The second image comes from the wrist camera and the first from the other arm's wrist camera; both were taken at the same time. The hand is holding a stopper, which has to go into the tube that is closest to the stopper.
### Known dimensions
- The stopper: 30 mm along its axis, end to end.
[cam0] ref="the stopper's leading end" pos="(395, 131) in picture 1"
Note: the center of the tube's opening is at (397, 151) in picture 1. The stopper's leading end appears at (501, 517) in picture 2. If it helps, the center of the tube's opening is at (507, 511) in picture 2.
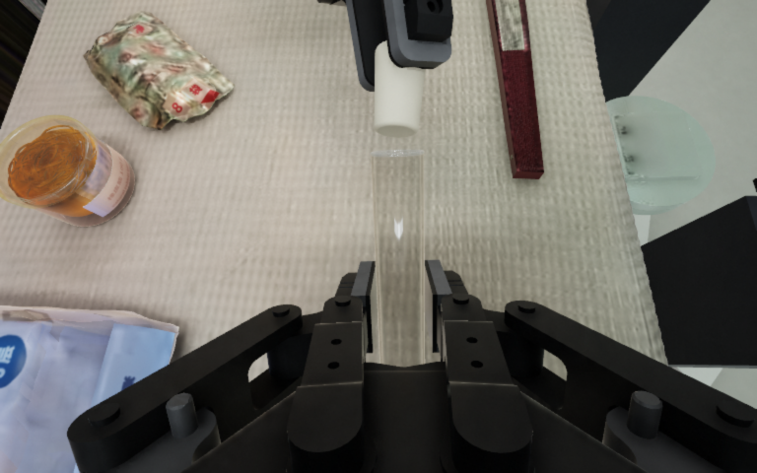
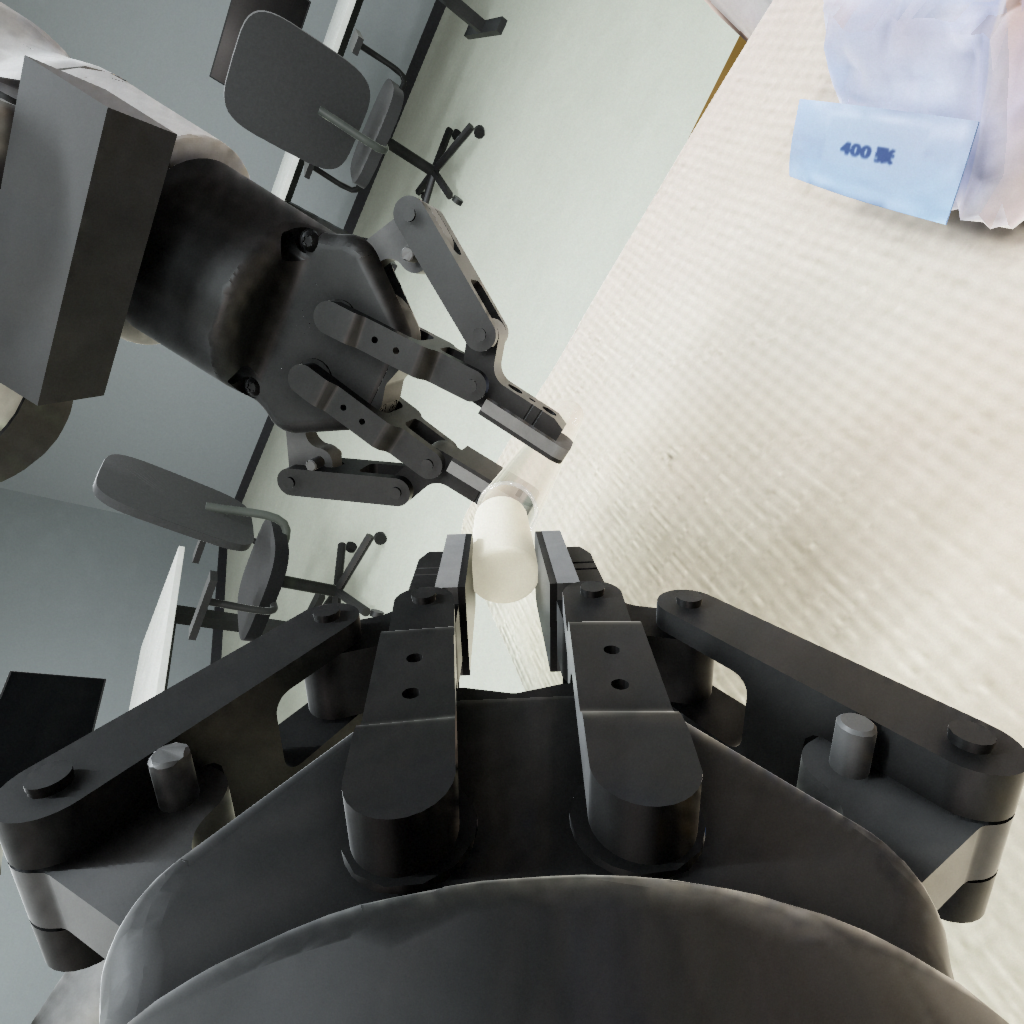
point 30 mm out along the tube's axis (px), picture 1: (395, 63)
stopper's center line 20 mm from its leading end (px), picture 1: (399, 78)
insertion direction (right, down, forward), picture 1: [0.04, 0.96, 0.28]
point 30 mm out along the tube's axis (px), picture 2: (485, 546)
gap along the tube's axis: 7.0 mm
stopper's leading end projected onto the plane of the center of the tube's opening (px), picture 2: (505, 510)
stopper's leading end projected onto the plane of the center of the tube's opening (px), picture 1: (396, 151)
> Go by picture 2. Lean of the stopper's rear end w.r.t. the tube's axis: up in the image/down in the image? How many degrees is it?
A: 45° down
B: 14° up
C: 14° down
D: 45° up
C
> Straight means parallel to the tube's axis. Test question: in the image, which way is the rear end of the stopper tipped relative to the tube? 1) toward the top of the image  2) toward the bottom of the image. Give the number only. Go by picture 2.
2
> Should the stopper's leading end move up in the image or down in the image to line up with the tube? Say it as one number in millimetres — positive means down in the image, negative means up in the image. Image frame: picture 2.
0.6
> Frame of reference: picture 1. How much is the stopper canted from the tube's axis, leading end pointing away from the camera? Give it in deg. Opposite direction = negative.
-19
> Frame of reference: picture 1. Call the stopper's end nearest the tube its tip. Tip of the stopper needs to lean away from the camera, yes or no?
Yes
